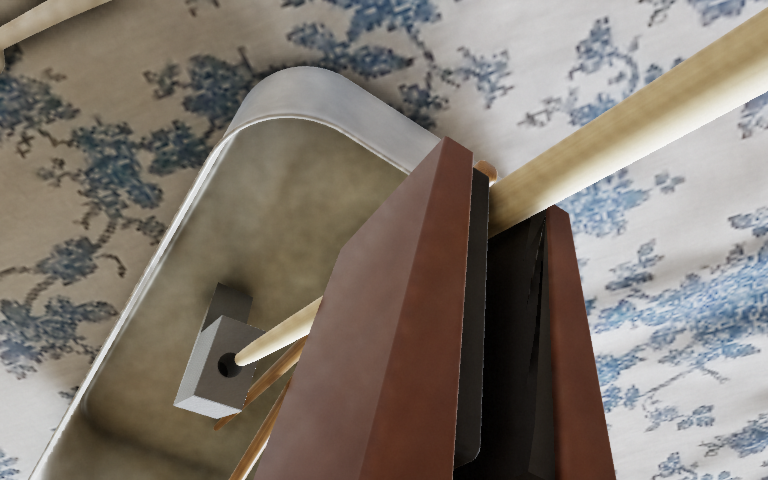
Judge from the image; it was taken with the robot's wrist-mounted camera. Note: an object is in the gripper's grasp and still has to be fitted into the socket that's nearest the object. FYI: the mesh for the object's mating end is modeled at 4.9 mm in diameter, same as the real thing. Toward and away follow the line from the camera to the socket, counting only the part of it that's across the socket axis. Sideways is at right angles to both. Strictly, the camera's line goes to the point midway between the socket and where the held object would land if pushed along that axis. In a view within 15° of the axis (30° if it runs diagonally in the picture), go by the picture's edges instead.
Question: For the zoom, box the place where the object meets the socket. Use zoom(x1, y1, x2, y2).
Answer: zoom(170, 340, 270, 440)
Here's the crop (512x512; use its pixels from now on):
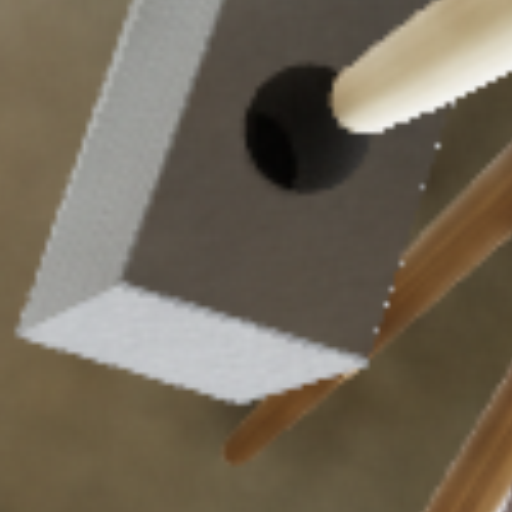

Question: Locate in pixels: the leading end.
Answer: (360, 101)

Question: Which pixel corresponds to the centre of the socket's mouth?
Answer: (308, 128)

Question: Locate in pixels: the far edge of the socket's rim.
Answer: (364, 97)

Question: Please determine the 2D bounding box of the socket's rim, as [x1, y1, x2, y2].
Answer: [244, 64, 371, 192]

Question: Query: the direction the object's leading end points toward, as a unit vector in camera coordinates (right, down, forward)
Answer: [-0.47, 0.33, 0.82]

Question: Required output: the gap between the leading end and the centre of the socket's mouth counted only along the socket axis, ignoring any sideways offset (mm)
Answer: 20.7 mm

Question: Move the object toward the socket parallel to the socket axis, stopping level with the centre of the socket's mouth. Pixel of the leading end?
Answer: (264, 154)

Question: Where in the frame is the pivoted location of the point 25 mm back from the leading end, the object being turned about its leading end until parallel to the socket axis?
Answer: (505, 21)

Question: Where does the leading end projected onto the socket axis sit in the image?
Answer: (407, 73)

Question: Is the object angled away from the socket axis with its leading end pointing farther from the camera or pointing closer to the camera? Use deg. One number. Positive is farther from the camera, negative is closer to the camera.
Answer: +1

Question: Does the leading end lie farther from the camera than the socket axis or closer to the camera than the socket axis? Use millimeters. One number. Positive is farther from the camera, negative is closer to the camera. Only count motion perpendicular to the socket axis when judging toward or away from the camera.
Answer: -3.2

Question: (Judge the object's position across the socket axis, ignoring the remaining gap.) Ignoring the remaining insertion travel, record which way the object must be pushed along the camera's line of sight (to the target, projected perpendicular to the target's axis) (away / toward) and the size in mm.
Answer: Away, 3.2 mm
